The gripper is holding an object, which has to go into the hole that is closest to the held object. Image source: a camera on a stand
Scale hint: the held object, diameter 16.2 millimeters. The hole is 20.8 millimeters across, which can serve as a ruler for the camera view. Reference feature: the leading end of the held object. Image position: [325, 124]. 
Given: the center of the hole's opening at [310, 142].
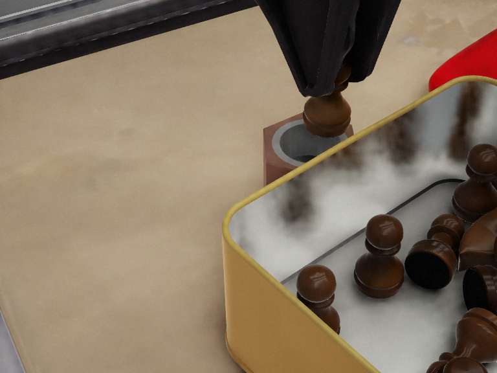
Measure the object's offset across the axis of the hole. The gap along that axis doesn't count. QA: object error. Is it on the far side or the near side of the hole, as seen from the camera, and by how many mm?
Far side, 6 mm
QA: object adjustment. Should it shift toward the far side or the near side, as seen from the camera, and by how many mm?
Near side, 6 mm
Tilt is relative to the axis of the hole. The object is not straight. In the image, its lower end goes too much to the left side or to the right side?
left
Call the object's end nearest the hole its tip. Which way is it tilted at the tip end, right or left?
left
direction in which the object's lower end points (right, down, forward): [-0.03, 0.71, 0.71]
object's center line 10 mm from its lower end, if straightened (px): [327, 100]
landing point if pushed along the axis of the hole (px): [325, 132]
